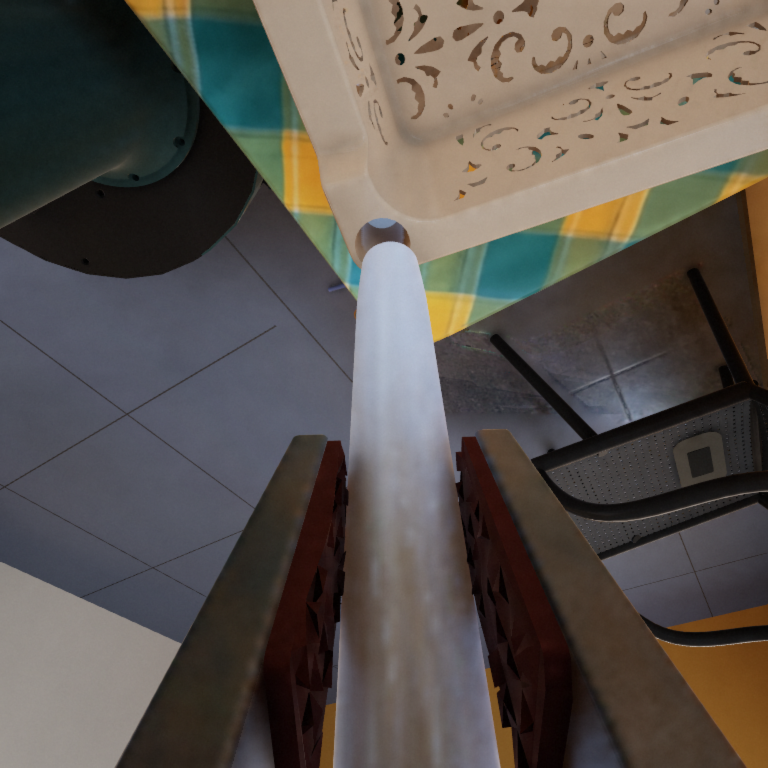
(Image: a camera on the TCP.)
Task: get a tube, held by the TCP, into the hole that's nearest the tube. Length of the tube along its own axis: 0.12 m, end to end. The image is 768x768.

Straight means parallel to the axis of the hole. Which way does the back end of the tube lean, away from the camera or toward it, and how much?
Away from the camera, 4 degrees.
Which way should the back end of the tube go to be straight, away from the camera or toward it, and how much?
Toward the camera, 4 degrees.
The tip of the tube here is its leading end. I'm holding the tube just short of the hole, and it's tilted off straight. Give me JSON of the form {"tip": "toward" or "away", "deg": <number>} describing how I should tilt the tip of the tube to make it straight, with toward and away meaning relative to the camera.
{"tip": "away", "deg": 4}
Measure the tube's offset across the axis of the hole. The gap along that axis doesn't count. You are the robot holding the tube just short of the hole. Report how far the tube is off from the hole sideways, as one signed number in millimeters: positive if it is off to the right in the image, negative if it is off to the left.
+1.9 mm
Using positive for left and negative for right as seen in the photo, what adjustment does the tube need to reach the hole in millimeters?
+1.9 mm
